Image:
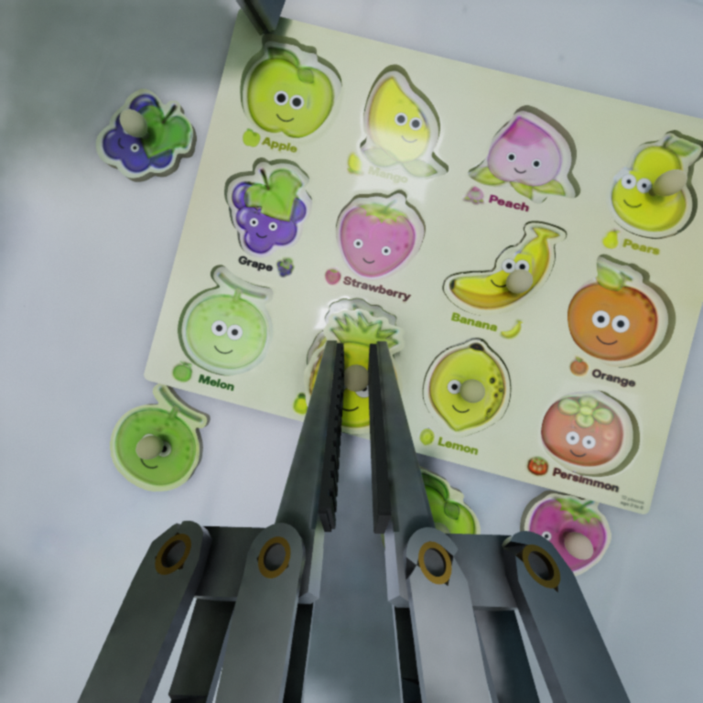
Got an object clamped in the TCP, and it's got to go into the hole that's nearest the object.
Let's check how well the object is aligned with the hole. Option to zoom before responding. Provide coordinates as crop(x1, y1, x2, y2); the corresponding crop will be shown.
crop(230, 250, 510, 530)
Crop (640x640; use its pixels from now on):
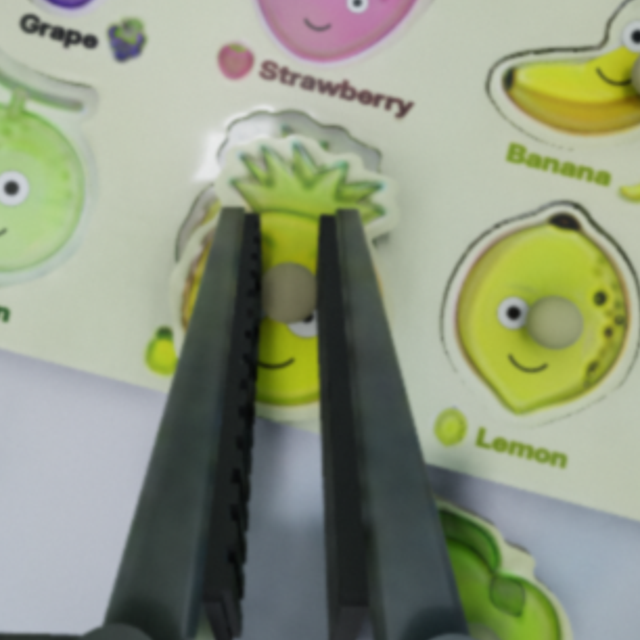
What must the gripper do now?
Swing the object's tail end 6 degrees up in the image, pivoting on its leading end. Shift the object 0.05 cm left and 0.91 cm up in the image. Then guide it straight in.
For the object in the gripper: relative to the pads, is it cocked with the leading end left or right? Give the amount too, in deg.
Left, 1 degree
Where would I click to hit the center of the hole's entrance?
[284, 237]
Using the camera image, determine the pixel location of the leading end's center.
[286, 277]
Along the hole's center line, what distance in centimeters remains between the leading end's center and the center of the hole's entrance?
Unclear from nearly end-on: about 0.80 to 2.20 cm. A side view would help.
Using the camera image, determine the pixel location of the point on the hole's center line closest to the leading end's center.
[284, 237]
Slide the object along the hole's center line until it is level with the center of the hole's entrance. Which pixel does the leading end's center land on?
[286, 273]
